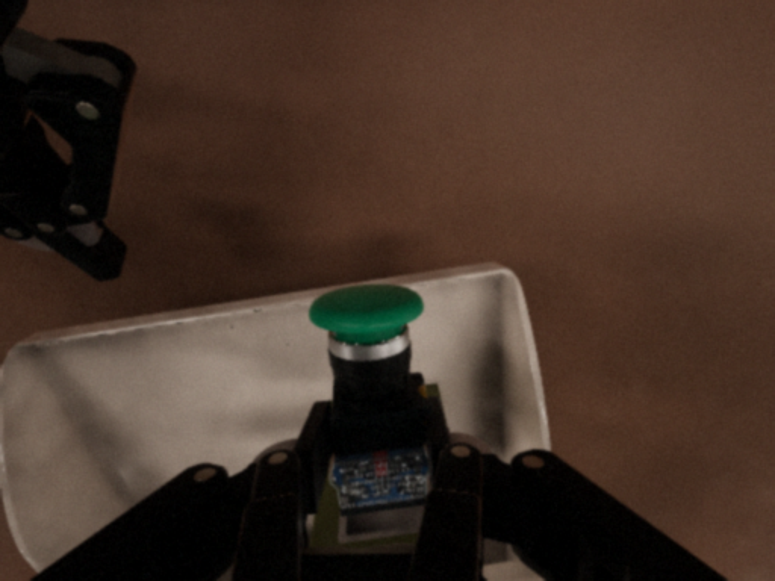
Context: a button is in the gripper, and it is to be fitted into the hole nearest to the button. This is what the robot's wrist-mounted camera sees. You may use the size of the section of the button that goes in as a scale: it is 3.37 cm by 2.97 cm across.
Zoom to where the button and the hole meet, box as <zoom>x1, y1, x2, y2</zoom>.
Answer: <zoom>130, 101, 610, 581</zoom>
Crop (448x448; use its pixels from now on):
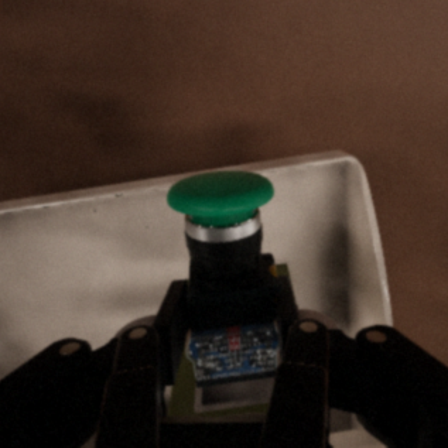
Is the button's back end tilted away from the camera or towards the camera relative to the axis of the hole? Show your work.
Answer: If it were straight, the button would be seen about 40° from end-on
It's seen about 49° from end-on
Its back end leans 49 - 40 = 9° away from the camera, so its leading end points towards the camera
Answer: Away
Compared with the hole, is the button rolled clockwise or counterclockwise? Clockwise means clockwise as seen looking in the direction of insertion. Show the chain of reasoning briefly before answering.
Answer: Across its leading end, its midline runs from [196, 360] to [271, 350]
Matched to the hole, that would run from [197, 358] to [271, 353]
So it's rolled about 5° counterclockwise
Answer: Counterclockwise
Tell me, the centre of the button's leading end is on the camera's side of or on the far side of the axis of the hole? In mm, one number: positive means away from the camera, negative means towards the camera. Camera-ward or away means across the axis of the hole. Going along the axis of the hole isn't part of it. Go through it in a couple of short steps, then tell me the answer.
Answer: Leading end at [234, 355], hole at [239, 368]
Gap along the axis ≈ 19.0 mm
Pushed straight in, it lands at [241, 384]
Its miss has a component of 16.0 px towards the camera
Scale that way ≈ 1.94 px/mm
Offset = 16.0 / 1.94 = 8.2 mm
Answer: -8.2
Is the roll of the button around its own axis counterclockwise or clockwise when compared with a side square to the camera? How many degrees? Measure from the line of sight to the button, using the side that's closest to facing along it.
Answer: 2° counterclockwise
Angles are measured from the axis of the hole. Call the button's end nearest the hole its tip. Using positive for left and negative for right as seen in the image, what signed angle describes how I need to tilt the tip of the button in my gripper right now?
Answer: -7°
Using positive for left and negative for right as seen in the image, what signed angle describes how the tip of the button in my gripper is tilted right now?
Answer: 7°
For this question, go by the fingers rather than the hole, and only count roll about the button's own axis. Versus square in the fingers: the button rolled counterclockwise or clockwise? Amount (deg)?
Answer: 7° counterclockwise
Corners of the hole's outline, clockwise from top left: [204, 346], [272, 336], [281, 394], [201, 405]
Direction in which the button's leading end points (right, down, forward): [0.07, 0.96, 0.27]
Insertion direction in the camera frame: [0.16, 0.89, 0.43]
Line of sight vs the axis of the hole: 38°
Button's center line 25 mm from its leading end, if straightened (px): [224, 313]
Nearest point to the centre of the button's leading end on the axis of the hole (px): [232, 340]
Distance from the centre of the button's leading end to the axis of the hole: 8.3 mm
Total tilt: 11°
